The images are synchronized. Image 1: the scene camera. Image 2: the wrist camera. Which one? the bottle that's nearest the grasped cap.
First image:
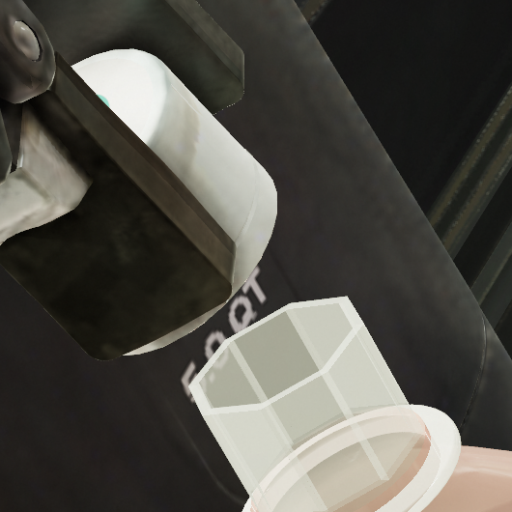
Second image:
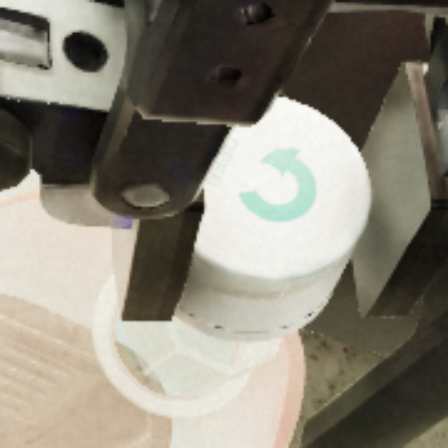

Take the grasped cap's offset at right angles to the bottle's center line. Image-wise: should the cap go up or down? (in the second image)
Down
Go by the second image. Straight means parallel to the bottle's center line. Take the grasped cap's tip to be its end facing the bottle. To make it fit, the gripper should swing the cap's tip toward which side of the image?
Left
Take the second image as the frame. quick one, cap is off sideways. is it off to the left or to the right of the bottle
to the left
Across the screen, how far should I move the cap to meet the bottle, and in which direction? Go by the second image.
5.7 mm to the right
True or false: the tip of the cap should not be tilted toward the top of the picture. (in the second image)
False
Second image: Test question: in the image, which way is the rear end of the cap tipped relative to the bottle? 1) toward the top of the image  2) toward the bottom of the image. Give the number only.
1
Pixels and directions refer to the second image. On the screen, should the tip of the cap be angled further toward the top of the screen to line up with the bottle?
Yes
